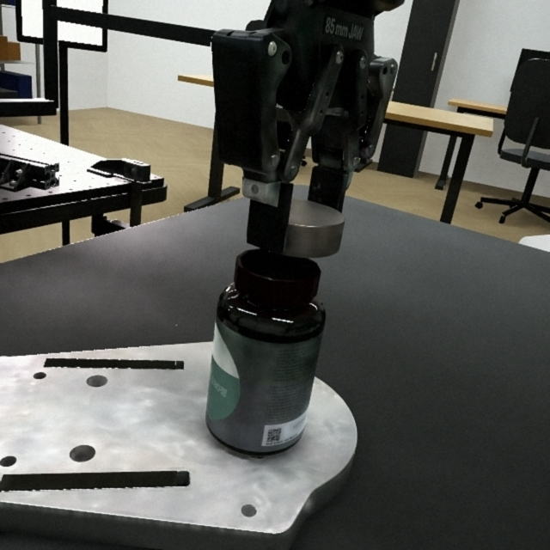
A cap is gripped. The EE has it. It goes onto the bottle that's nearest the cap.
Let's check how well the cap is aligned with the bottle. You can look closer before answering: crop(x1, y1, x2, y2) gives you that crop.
crop(180, 160, 390, 370)
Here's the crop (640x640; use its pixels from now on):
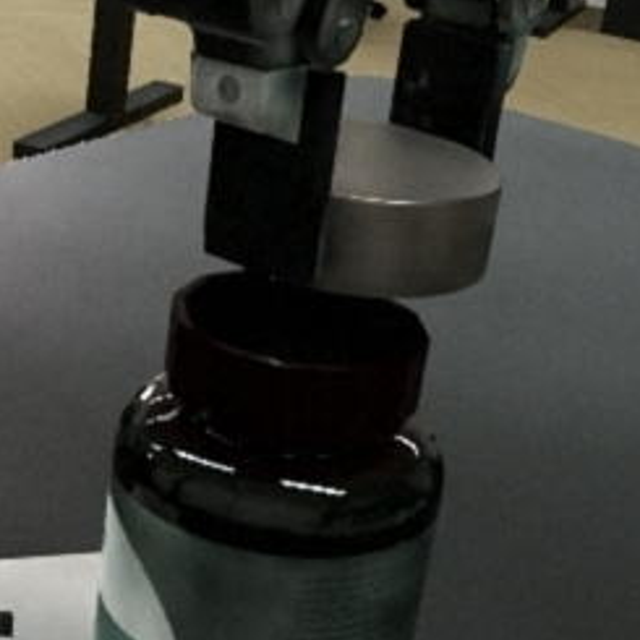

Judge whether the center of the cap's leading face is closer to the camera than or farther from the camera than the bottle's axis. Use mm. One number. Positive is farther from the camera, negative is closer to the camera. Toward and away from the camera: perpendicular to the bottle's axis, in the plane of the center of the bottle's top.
13.2

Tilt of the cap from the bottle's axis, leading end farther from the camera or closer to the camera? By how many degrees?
0.6 deg closer

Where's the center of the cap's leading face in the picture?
(344, 245)

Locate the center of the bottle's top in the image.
(301, 316)

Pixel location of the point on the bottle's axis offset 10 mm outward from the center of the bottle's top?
(309, 266)

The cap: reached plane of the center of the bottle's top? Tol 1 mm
No

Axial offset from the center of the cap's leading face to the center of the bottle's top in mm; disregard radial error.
10.5 mm

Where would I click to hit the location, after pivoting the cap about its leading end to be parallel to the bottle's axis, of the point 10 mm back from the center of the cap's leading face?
(352, 195)

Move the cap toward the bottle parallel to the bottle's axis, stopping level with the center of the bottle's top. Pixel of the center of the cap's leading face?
(336, 295)
